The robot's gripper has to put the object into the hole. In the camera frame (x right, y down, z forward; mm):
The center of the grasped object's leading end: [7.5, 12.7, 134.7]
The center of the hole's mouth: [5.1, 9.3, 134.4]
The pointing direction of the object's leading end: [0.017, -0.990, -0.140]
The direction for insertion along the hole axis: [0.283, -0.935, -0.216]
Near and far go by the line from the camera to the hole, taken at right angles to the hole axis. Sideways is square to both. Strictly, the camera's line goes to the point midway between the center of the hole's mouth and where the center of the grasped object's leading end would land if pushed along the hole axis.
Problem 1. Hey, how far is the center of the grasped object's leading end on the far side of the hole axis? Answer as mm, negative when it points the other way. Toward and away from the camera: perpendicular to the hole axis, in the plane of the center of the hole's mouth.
0

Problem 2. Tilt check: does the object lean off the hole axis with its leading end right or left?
Left

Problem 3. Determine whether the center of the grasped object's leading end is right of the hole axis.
Yes

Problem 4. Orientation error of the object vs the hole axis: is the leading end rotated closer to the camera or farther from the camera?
Farther
